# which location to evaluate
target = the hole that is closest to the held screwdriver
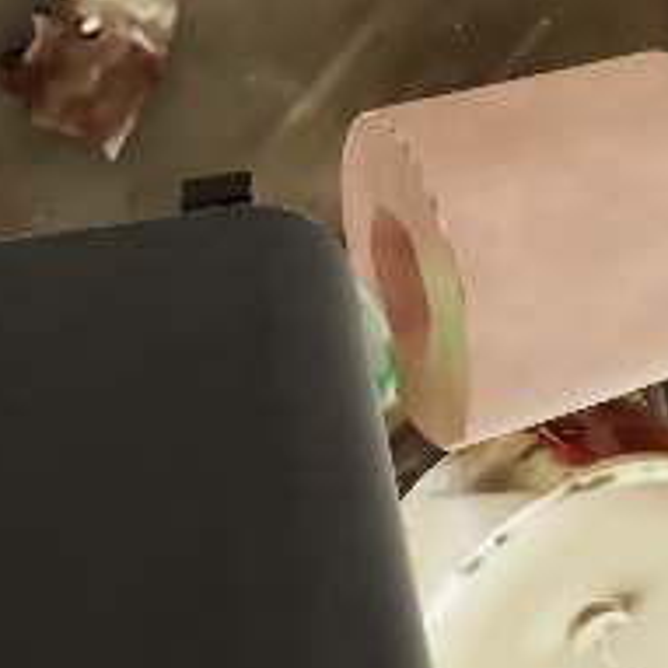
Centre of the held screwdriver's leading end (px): [381, 334]
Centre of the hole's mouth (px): [398, 283]
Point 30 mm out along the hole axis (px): [237, 322]
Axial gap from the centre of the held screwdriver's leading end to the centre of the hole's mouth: 6.4 mm
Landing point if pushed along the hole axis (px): [415, 325]

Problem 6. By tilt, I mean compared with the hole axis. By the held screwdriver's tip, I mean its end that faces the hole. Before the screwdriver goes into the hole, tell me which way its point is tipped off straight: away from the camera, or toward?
Toward

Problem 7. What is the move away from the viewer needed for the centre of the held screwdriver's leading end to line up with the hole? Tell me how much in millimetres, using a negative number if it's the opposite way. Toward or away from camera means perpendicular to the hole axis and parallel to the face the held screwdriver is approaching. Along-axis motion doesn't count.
3.1

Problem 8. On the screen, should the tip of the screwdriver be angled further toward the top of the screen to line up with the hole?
No

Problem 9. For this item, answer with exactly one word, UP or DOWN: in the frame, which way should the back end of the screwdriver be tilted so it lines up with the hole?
UP
